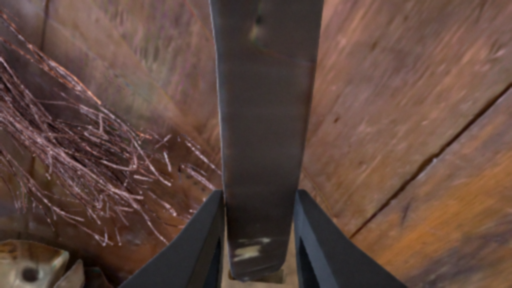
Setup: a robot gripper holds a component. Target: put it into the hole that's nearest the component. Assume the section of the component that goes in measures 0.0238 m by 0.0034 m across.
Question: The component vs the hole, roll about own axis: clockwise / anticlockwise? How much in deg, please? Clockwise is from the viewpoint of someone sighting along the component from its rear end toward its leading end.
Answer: anticlockwise, 21.1°
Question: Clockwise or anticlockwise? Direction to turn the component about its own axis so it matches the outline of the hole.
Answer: clockwise
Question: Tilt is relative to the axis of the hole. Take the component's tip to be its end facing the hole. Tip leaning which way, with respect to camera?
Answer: Away from the camera.
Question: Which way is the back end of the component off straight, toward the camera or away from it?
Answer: Toward the camera, by 6.2°.
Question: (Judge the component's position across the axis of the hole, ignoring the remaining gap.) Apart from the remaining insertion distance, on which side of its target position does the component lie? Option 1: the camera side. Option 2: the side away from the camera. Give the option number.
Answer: 1
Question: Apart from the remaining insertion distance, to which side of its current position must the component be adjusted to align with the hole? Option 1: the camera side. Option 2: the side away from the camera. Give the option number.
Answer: 2
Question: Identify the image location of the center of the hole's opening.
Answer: (257, 274)
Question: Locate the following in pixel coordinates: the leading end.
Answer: (257, 276)
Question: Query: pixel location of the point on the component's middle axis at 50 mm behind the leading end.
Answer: (259, 202)
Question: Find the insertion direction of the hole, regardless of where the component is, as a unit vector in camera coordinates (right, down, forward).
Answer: [-0.02, 0.81, 0.59]
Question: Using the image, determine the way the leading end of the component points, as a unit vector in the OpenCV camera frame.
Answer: [-0.01, 0.74, 0.67]
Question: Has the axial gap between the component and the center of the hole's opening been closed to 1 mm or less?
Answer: no
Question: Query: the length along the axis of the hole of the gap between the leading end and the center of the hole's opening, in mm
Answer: 18.7 mm
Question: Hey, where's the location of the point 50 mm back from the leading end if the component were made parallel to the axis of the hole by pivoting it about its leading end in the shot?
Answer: (260, 189)
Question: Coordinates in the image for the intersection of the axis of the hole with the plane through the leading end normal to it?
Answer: (258, 250)
